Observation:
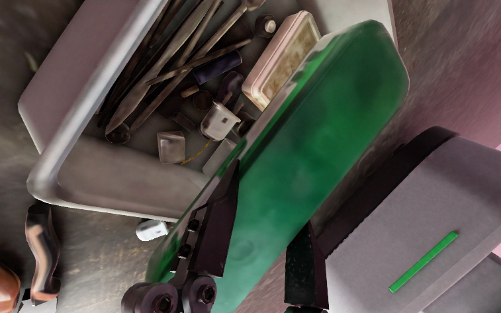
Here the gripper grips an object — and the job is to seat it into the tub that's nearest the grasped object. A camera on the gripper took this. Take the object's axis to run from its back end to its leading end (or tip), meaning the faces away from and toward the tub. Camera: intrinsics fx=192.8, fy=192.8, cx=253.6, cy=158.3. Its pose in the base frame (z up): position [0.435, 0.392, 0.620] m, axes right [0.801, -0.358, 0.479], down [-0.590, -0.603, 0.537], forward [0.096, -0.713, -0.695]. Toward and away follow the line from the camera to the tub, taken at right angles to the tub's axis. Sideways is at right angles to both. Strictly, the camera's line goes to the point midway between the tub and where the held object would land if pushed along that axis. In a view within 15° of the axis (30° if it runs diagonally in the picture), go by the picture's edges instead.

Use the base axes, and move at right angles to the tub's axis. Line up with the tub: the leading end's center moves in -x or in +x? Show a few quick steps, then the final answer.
Move down in the image ≈ -37.8 mm, along [-0.96, -0.27, 0.00]
Move away from the camera ≈ -13.9 mm, along [0.27, -0.96, 0.00]
x: -37.8 × -0.96 + -13.9 × 0.27 = 32.5 mm
So: +x
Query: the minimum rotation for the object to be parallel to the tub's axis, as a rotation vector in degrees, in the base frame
[18, 2, 0]
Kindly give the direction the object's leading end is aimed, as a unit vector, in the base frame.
[0.03, -0.31, -0.95]
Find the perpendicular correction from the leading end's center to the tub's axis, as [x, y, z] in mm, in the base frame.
[32.8, 23.4, 0.0]
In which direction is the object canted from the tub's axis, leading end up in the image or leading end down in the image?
down
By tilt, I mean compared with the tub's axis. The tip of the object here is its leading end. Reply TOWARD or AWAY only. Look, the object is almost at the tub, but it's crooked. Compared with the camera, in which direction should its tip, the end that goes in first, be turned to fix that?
TOWARD
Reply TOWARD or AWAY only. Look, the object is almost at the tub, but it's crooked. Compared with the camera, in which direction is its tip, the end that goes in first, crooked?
AWAY
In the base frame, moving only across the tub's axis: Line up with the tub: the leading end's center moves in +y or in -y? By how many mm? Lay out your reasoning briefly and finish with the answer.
Move down in the image ≈ -37.8 mm, along [-0.96, -0.27, 0.00]
Move away from the camera ≈ -13.9 mm, along [0.27, -0.96, 0.00]
y: -37.8 × -0.27 + -13.9 × -0.96 = 23.6 mm
So: +y, 23.6 mm
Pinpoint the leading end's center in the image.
[259, 172]
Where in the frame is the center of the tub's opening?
[264, 108]
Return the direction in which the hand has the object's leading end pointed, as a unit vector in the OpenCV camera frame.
[-0.32, -0.34, 0.89]
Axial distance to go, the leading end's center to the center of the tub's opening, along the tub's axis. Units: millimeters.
29.4 mm
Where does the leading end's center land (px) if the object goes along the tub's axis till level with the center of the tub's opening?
[242, 152]
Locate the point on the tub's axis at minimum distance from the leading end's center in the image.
[286, 124]
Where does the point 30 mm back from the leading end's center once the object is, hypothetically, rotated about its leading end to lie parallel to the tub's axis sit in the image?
[283, 200]
